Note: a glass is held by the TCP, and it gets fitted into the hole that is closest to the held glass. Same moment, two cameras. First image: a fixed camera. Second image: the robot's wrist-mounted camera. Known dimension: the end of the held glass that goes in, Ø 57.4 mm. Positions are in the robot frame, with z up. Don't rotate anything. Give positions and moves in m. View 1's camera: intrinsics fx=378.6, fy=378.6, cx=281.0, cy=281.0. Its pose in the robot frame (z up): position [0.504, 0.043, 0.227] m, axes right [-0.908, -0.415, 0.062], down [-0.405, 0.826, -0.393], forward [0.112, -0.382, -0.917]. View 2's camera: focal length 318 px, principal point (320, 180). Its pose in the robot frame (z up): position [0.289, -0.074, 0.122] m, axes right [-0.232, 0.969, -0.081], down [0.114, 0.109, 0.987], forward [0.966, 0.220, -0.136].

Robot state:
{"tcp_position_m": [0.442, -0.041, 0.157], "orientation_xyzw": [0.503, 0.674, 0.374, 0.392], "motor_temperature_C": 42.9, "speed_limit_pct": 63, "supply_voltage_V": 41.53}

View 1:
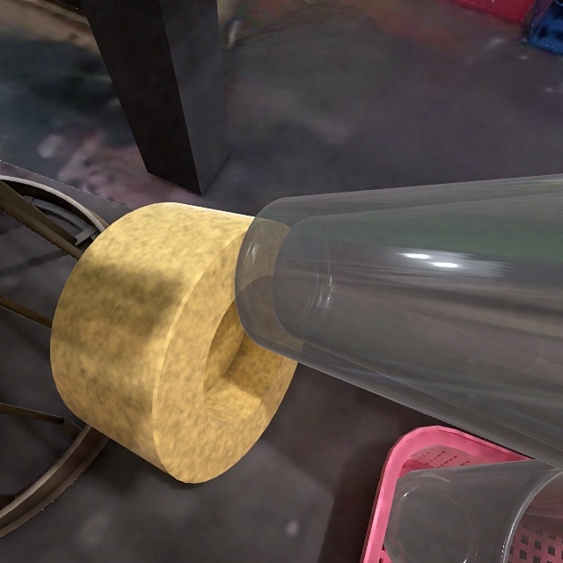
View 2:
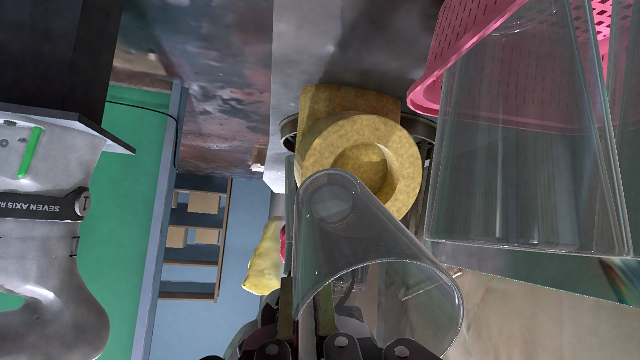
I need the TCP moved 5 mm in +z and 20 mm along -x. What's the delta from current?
[-0.020, 0.000, 0.005]
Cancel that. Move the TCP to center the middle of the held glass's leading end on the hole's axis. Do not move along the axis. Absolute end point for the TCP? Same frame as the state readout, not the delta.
[0.435, -0.016, 0.140]
